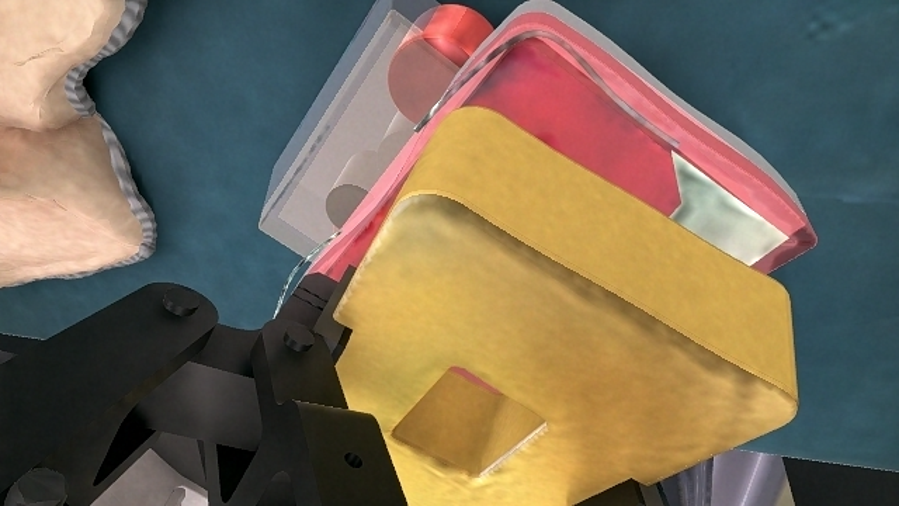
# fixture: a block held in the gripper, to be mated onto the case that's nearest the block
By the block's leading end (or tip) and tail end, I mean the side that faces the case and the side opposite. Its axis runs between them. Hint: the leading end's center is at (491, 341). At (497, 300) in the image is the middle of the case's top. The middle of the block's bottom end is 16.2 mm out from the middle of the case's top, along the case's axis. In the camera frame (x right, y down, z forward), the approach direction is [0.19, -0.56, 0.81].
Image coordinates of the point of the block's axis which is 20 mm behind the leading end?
(468, 414)
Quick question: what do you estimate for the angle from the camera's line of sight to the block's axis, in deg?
54°
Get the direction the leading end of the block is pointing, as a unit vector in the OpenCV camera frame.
[0.29, -0.69, 0.67]
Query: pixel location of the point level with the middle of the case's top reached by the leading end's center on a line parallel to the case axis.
(499, 299)
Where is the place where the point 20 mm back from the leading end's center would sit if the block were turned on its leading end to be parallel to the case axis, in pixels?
(477, 405)
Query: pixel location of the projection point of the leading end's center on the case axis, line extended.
(487, 343)
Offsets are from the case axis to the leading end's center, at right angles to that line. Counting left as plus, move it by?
0.6 mm
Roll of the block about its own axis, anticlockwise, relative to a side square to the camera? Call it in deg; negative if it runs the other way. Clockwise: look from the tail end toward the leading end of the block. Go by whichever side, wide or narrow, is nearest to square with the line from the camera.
-17
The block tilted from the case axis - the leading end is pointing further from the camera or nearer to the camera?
Nearer
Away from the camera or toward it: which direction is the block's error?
Toward the camera.
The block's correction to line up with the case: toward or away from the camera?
Away
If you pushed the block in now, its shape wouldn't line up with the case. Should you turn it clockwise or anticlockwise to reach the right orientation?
Turn it clockwise.
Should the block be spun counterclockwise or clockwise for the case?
Clockwise
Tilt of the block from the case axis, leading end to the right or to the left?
Right
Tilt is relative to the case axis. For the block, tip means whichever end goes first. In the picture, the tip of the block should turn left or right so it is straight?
left
